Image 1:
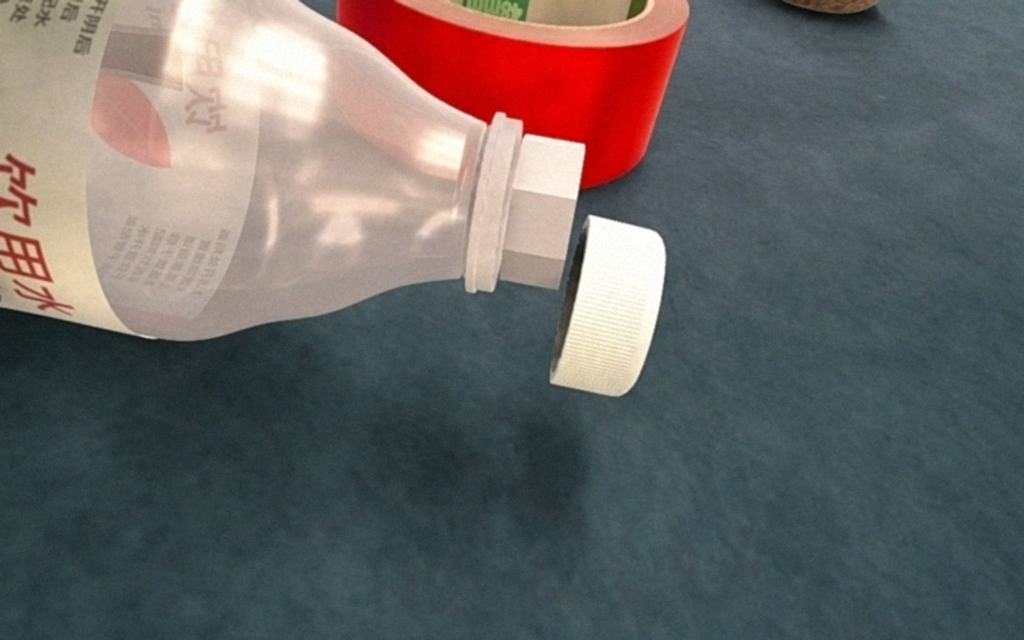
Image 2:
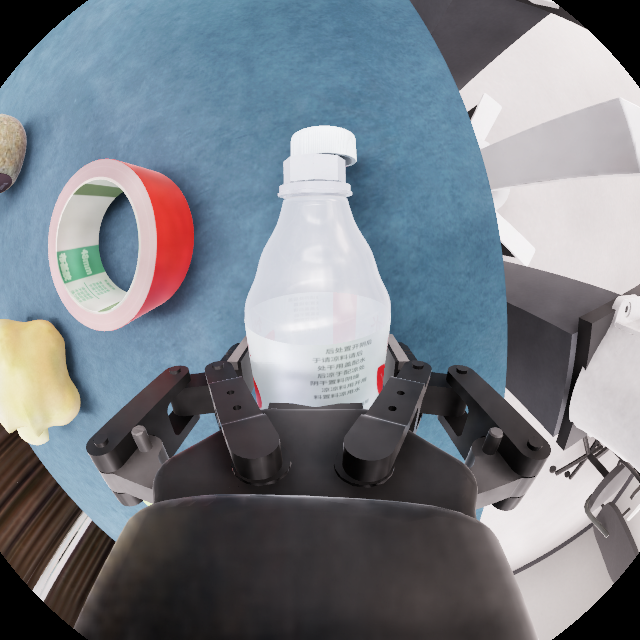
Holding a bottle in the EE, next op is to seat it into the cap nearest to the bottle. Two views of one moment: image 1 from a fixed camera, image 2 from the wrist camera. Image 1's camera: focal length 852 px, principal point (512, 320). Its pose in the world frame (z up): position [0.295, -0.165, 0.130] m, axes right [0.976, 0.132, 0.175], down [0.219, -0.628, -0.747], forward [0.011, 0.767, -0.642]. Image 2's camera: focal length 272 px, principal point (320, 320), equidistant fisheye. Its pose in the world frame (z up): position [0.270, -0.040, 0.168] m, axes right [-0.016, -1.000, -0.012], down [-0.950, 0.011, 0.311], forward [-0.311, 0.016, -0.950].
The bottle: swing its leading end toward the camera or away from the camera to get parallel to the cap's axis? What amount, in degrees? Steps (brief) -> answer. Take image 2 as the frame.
If it were straight, the bottle would be seen about 75° from end-on
It's seen about 78° from end-on
Its tail end leans 78 - 75 = 3° away from the camera, so its leading end points toward the camera
Answer: Away, 3°
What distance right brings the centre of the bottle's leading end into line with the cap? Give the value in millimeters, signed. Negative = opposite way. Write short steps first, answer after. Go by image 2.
Leading end at (314, 160), cap at (323, 161)
Gap along the axis ≈ 3.1 mm
Pushed straight in, it lands at (314, 153)
Its miss has a component of 9.3 px left
Scale that way ≈ 2.2 px/mm
Offset = 9.3 / 2.2 = 4.2 mm
Answer: +4.2
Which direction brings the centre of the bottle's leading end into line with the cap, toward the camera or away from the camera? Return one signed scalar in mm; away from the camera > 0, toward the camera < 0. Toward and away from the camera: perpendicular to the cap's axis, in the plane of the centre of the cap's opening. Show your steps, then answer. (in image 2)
Image 2: leading end at (314, 160), cap at (323, 161)
Image 1: leading end at (572, 216), cap at (569, 299)
Let g be the gap along the axis, d the offset away from image 2's camera, and s the offset to the right in image 2
s ≈ -4.3 mm
In image 2 it looks -0.9 mm out along the axis: 0.97 g + 0.26 d = -0.9
In image 1 it looks -14.4 mm across the axis (down is positive): 0.78 d + 0.62 s = -14.4
Solving: g = 3.1 mm, d = -15.0 mm
Answer: +15.0
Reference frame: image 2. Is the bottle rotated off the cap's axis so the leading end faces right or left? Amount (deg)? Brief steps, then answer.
Leading end at (314, 160)
50 mm back along its center line: (316, 271)
If it were straight, that would be at (316, 272)
The difference has a component of 0.1 px right
At about 2.25 px/mm, that's 0.1 / 2.25 = 0.0 mm
Its tail end leans asin(0.0 / 50) = 0° that way
Answer: 0°
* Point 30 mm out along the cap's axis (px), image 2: (324, 220)
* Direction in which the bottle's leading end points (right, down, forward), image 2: [-0.02, -0.93, -0.37]
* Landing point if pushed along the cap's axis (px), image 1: (589, 220)
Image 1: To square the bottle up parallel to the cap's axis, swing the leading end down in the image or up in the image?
Down
